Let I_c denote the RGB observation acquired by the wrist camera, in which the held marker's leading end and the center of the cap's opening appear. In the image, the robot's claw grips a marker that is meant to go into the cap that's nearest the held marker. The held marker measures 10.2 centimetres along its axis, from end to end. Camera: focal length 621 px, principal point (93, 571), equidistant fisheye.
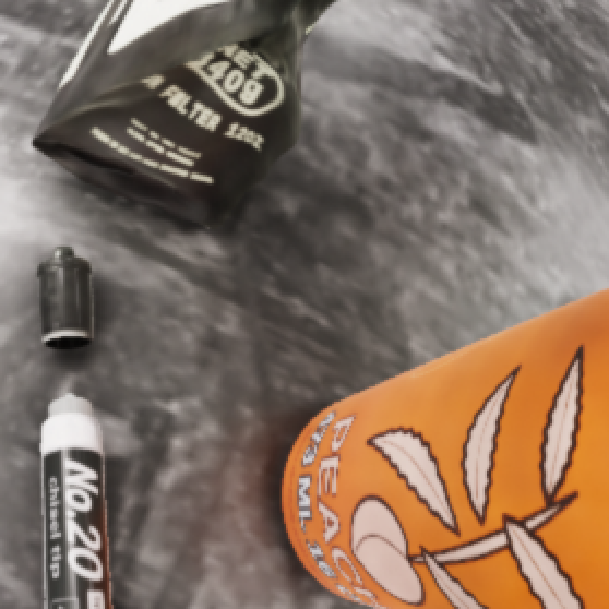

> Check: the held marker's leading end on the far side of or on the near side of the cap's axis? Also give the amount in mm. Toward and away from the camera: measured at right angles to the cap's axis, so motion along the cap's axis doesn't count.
Hard to tell from this view: probably between 6 mm to the near side and 5 mm to the far side. I'd look again from closer, or from another side.
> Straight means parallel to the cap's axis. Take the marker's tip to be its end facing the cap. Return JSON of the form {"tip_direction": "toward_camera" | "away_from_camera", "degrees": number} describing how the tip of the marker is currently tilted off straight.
{"tip_direction": "away_from_camera", "degrees": 17}
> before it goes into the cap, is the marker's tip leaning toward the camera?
no
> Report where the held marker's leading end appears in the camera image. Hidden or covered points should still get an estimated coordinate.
(69, 394)
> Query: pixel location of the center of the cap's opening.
(67, 342)
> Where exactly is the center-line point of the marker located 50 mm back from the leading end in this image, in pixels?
(76, 559)
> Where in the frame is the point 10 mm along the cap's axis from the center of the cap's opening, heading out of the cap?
(69, 374)
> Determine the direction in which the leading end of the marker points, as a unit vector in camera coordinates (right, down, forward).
[-0.05, -0.98, 0.21]
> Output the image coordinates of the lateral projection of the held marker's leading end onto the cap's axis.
(70, 394)
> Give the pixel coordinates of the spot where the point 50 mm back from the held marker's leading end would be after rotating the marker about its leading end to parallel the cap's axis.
(79, 563)
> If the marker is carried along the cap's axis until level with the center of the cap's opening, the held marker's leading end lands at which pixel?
(67, 343)
